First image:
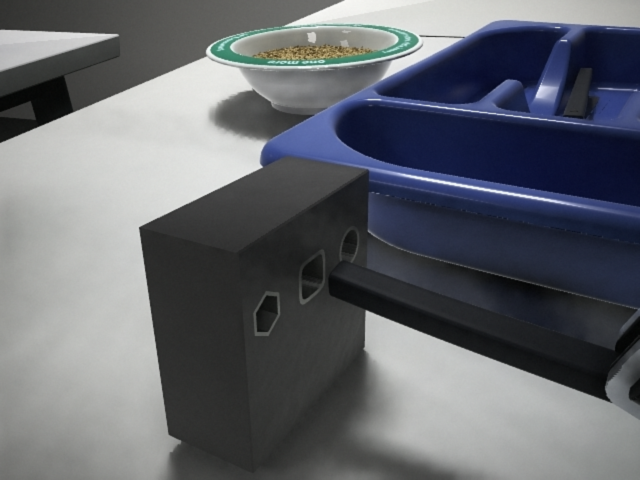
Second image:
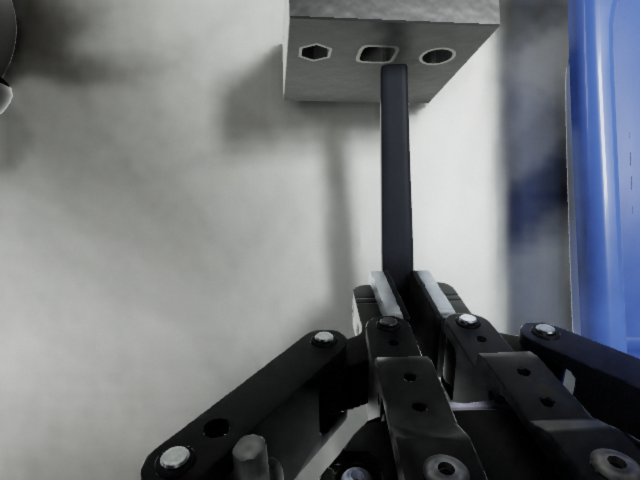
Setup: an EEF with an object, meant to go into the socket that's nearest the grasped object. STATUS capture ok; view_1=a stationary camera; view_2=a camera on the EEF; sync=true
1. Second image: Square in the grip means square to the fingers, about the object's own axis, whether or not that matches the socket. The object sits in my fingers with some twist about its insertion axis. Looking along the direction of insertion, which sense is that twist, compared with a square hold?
Counterclockwise
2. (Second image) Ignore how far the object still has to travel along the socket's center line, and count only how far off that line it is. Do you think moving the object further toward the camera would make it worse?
No
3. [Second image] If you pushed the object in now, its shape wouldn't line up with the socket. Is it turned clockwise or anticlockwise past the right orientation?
It's turned anticlockwise past it.
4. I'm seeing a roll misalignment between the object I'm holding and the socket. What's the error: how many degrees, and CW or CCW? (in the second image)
9° CCW
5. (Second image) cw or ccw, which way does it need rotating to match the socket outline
cw
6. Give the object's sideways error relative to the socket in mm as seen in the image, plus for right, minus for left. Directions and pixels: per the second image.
+5.7 mm
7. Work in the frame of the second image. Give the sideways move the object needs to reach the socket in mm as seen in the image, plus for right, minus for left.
-5.7 mm
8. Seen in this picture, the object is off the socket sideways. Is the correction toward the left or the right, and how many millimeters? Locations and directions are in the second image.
Toward the left, 5.7 mm
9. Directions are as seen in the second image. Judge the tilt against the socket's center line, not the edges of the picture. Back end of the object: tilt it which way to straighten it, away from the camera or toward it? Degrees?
Toward the camera, 5°
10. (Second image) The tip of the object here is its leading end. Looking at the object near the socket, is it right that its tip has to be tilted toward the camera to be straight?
No
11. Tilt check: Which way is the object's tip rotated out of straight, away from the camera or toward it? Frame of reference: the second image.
The tip is rotated 5° toward the camera.
